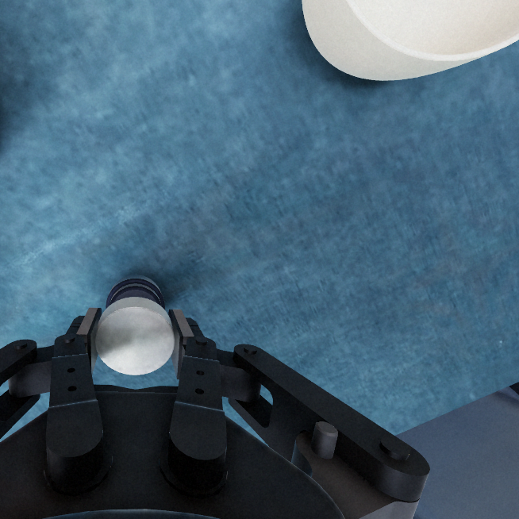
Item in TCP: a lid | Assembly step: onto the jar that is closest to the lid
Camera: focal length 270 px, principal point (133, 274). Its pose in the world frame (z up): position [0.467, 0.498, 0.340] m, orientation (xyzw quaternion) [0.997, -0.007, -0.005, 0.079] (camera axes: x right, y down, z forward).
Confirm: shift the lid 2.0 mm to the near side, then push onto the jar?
Not yet. Tilt the lid's rear end 11 degrees to the near side, pivoting on its leading end. Then make that move, and push it straight on.
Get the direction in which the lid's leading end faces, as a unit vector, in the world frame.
[0.00, 0.20, -0.98]
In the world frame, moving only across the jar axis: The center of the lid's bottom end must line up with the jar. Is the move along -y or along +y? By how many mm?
+y, 1.9 mm
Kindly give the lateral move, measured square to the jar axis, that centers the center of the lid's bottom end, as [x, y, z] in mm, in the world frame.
[0.2, 1.9, 0.0]
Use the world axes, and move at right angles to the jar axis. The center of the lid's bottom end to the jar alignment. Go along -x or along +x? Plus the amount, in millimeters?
+x, 0.2 mm
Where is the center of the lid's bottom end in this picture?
(134, 329)
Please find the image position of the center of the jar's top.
(135, 313)
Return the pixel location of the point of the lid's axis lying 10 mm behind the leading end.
(134, 340)
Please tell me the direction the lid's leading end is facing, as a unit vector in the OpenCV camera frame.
[0.01, -0.35, 0.94]
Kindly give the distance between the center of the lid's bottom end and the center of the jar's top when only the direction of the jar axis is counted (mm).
23.3 mm
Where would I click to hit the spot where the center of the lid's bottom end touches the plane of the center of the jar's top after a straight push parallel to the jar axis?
(135, 316)
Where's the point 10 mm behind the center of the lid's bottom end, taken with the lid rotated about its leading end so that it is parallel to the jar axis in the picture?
(134, 337)
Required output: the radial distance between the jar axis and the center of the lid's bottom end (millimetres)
2.0 mm
